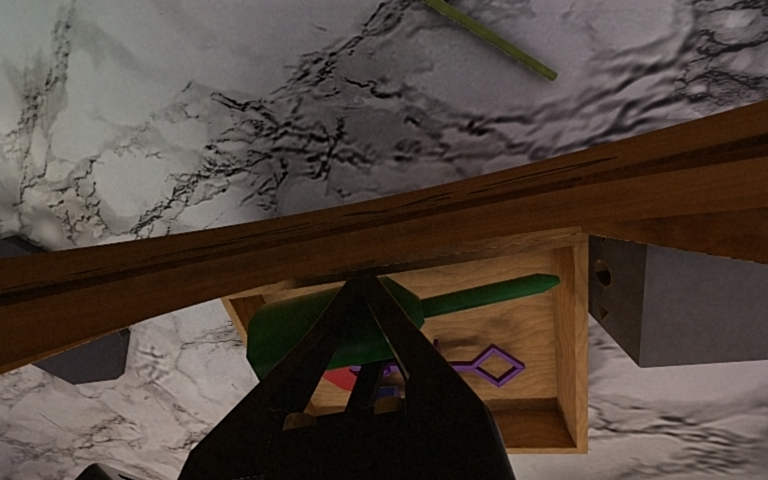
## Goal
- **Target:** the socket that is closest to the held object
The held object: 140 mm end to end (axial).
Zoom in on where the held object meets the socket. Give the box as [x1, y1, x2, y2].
[470, 170, 670, 370]
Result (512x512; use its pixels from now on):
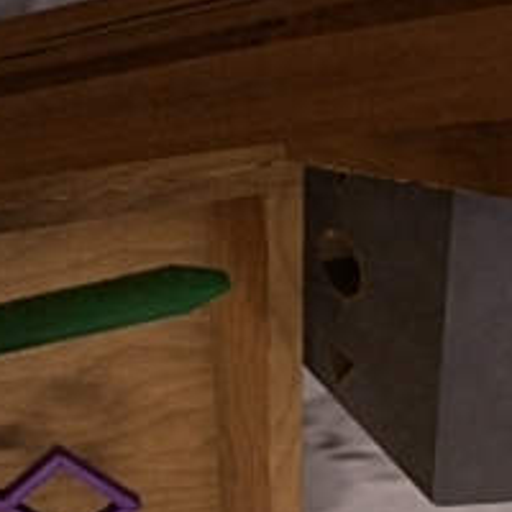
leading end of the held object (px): (226, 279)
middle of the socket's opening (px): (339, 264)
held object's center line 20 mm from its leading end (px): (109, 305)
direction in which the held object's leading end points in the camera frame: [0.96, -0.24, -0.11]
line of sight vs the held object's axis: 65.7°
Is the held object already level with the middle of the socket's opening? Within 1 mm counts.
no
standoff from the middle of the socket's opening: 19.5 mm
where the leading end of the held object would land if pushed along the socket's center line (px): (354, 261)
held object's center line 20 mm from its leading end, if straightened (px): (103, 296)
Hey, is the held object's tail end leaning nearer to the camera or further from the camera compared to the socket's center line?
nearer
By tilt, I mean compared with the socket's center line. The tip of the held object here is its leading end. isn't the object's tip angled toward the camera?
no
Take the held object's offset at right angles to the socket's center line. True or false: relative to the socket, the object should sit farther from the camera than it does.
True
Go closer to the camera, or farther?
Farther.
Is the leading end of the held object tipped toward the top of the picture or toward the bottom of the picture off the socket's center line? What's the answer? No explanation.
up
